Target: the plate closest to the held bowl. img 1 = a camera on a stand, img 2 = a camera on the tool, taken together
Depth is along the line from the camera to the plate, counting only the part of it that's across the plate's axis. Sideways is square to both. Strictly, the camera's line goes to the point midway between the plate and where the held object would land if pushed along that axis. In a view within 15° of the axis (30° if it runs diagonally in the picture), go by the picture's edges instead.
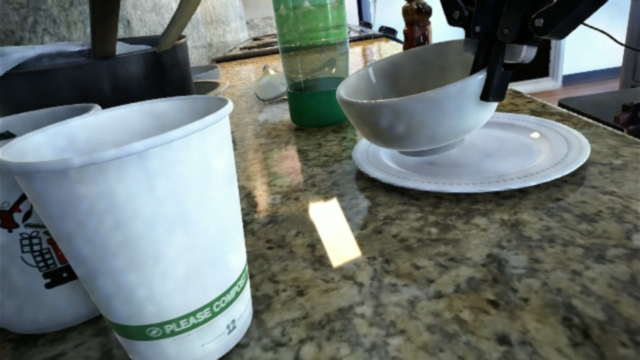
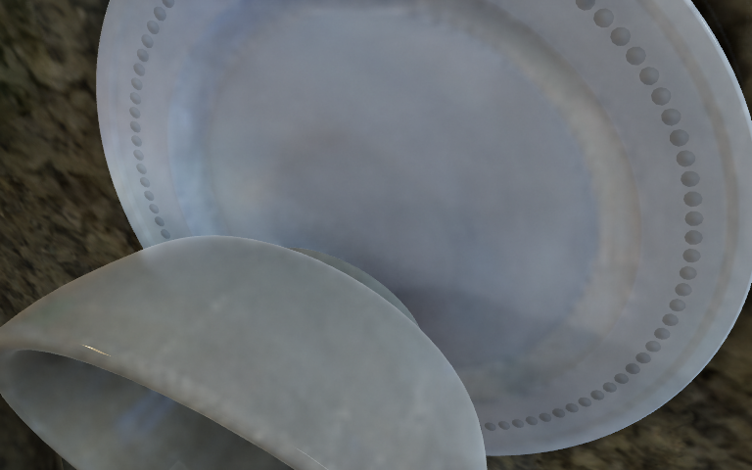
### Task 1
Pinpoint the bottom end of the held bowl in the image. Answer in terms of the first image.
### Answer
(430, 139)
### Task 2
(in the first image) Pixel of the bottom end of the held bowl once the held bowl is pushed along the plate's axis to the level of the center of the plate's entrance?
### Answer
(431, 151)
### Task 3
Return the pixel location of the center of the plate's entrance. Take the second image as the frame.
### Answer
(387, 227)
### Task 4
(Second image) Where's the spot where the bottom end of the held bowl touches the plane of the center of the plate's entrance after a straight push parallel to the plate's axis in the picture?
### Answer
(348, 297)
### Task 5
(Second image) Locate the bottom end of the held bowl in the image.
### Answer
(333, 319)
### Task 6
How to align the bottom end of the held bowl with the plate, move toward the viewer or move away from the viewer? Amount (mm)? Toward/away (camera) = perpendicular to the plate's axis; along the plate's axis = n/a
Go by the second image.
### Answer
toward, 33 mm
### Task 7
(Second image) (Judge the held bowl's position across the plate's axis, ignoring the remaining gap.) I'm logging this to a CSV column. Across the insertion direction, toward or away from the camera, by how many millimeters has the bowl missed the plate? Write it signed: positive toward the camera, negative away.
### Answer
-33
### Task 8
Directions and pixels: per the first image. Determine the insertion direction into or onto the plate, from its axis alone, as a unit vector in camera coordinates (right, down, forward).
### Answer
[0.14, 0.91, 0.39]
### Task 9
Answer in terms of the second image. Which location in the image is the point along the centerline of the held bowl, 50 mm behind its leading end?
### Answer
(244, 467)
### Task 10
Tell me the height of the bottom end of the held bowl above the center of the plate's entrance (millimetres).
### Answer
11 mm
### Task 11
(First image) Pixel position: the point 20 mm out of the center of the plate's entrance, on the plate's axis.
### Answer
(465, 121)
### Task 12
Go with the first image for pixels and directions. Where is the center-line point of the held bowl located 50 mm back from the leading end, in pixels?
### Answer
(419, 83)
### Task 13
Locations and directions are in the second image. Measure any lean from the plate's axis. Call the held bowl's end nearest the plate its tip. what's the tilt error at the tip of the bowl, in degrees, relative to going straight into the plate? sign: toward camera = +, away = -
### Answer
+10°
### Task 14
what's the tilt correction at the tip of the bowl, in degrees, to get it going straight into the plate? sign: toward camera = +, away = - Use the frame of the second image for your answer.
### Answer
-10°
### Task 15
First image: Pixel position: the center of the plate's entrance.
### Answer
(466, 143)
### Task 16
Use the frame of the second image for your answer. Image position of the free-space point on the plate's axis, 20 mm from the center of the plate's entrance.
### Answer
(359, 269)
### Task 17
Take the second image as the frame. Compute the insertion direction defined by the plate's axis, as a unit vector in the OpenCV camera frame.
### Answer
[0.37, -0.54, 0.75]
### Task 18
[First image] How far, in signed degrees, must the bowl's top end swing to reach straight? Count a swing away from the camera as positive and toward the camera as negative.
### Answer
+6°
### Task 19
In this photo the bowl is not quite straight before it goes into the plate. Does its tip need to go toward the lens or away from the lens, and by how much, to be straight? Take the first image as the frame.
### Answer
Toward the lens, 6°
